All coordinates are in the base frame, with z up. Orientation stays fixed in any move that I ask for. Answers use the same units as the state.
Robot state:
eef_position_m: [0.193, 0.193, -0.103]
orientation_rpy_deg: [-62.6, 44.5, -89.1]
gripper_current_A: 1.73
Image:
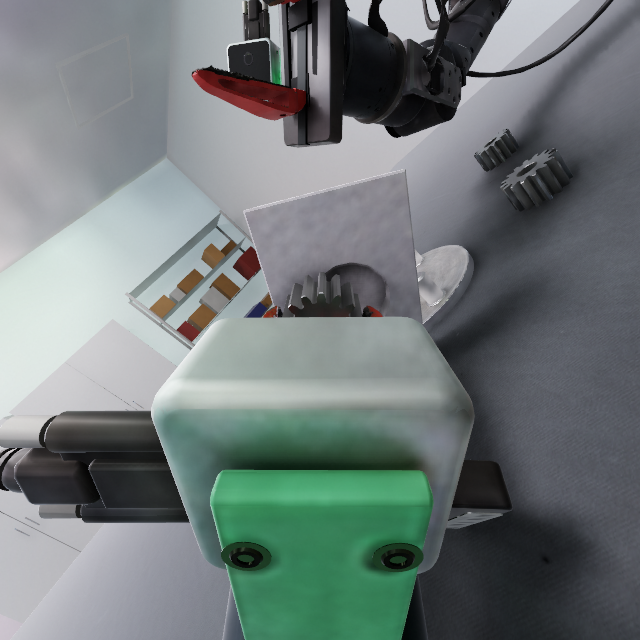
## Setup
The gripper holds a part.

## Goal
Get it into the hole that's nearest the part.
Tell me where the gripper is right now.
[0.193, 0.193, -0.103]
